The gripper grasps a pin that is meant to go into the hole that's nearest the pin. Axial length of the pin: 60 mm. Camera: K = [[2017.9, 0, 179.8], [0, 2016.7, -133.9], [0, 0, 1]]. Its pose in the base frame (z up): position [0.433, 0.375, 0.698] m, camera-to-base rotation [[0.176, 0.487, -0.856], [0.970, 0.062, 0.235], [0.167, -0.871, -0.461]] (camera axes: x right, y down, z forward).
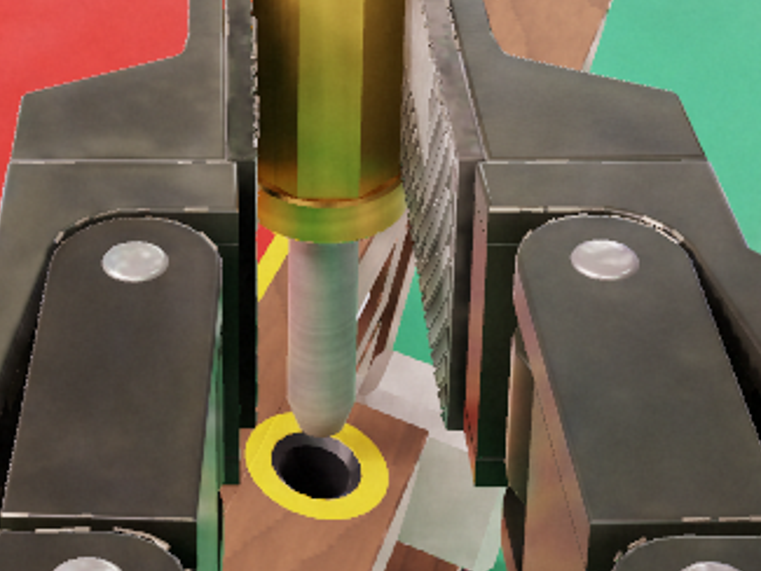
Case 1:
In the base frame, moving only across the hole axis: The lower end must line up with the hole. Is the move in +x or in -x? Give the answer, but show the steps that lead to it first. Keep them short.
Move right ≈ 0.6 mm, along [0.41, 0.91, 0.00]
Move away from the camera ≈ -1.7 mm, along [-0.91, 0.41, 0.00]
x: 0.6 × 0.41 + -1.7 × -0.91 = 1.8 mm
=> +x
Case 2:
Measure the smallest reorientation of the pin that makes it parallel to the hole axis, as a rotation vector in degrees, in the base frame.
[-10, 5, 0]
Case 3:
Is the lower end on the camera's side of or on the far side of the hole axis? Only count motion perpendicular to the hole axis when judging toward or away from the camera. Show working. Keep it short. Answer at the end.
Lower end at (320, 424), hole at (316, 464)
Gap along the axis ≈ 3.0 mm
Pushed straight in, it lands at (314, 449)
Its miss has a component of 13.2 px away from the camera
Scale that way ≈ 7.79 px/mm
Offset = 13.2 / 7.79 = 1.7 mm
=> Far side
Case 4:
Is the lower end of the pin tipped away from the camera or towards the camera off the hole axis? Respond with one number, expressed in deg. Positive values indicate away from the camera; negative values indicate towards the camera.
-1
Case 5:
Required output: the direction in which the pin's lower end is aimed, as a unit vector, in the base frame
[0.09, 0.17, -0.98]
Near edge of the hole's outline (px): (309, 492)
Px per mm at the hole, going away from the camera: 7.9
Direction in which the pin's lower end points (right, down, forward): [0.02, 0.91, 0.41]
